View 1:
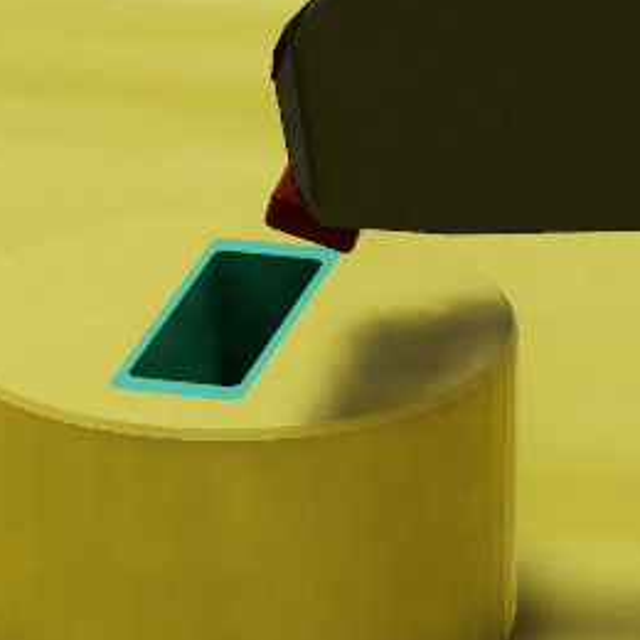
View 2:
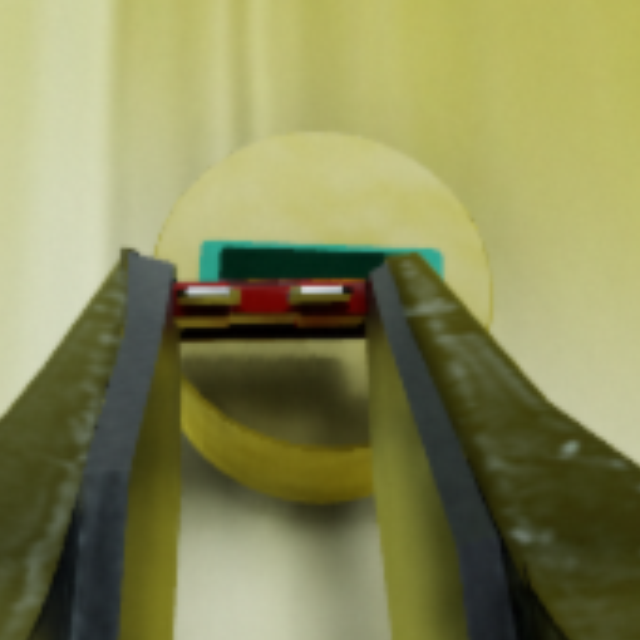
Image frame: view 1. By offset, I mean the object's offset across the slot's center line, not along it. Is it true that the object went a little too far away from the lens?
No
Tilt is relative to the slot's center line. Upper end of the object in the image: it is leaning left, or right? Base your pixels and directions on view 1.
right
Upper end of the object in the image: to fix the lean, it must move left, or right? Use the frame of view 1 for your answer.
left
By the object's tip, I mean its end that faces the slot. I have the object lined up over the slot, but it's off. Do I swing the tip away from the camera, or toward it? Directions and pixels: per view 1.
Toward the camera.
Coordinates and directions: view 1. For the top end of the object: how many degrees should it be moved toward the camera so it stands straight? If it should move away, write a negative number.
-4°
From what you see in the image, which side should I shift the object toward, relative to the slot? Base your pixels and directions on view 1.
The left
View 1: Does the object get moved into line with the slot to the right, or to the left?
left
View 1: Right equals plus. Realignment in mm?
-6.4 mm
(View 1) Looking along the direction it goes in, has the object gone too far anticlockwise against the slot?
Yes
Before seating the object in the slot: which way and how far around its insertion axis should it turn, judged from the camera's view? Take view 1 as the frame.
clockwise 4°
